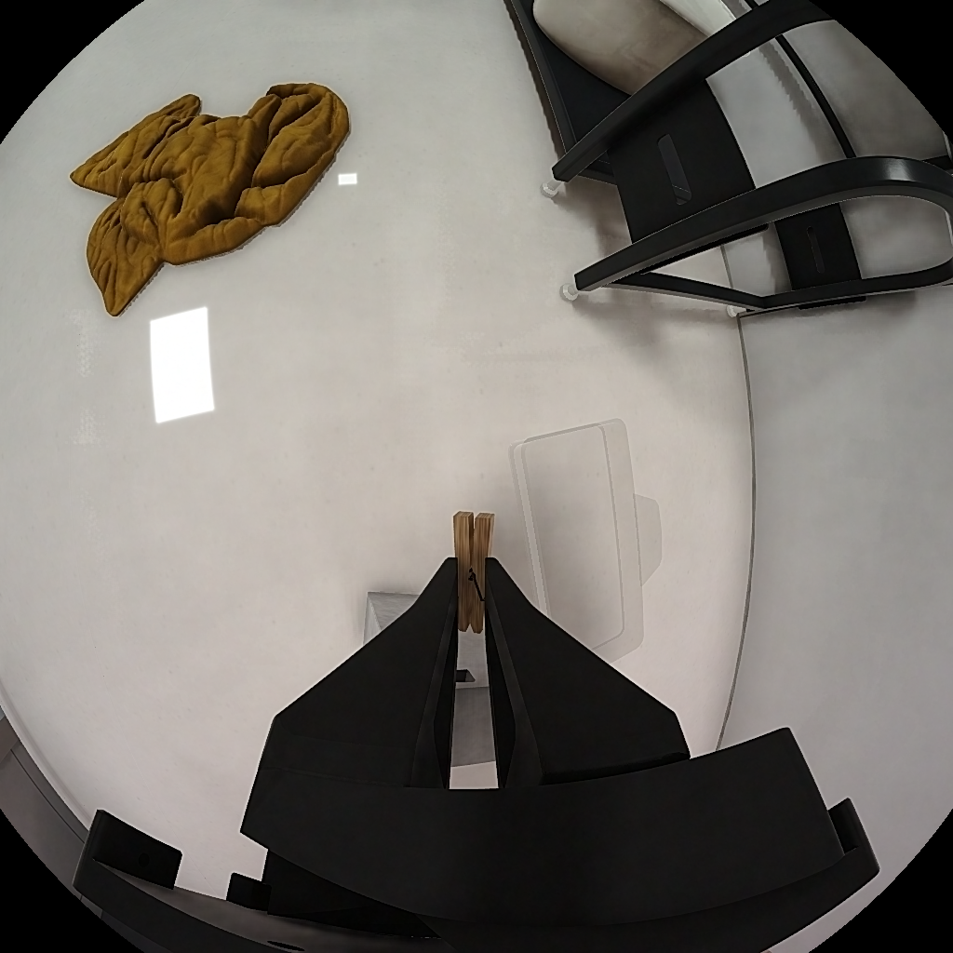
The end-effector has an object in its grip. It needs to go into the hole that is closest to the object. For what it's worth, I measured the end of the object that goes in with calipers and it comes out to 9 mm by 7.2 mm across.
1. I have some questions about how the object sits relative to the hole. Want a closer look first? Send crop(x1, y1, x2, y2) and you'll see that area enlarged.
crop(370, 510, 570, 710)
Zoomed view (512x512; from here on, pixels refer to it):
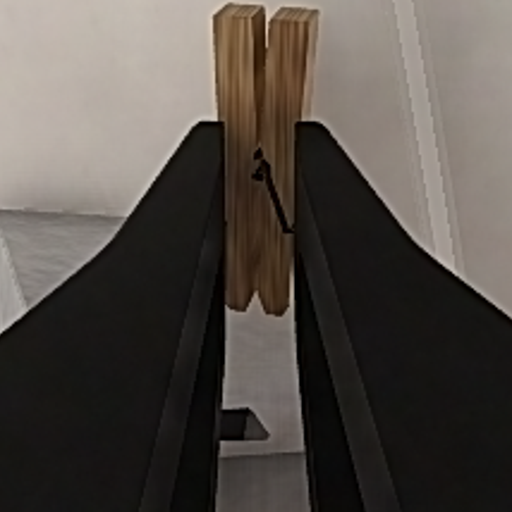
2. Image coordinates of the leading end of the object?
[261, 301]
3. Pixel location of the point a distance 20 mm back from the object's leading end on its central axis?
[264, 151]
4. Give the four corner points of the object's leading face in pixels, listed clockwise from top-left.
[235, 285], [298, 293], [288, 318], [222, 309]
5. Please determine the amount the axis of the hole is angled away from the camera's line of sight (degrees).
60
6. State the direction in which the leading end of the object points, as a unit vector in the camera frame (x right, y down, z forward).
[-0.02, 0.99, 0.14]
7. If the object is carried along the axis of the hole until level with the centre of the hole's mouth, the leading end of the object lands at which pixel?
[240, 420]
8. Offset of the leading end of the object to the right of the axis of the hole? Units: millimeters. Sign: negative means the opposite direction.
1.9
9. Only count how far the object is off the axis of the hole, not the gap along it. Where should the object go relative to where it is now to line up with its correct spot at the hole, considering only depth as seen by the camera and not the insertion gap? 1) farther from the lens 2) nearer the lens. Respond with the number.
2
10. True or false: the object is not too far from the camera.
False
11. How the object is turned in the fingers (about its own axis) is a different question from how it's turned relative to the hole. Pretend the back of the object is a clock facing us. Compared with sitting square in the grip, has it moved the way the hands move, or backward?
It has moved the way the hands move, 13°.
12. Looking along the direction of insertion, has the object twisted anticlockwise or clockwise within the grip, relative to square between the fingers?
clockwise
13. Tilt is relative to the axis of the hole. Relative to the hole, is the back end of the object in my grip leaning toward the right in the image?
No
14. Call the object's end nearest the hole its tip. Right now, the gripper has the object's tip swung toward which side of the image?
Right
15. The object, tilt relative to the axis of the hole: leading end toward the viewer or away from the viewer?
Away
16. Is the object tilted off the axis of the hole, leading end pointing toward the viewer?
No
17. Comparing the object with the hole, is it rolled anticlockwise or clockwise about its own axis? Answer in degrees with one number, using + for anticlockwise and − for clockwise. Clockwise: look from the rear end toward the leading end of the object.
-33
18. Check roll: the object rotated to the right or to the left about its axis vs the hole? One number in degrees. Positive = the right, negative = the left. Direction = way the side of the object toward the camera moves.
-33
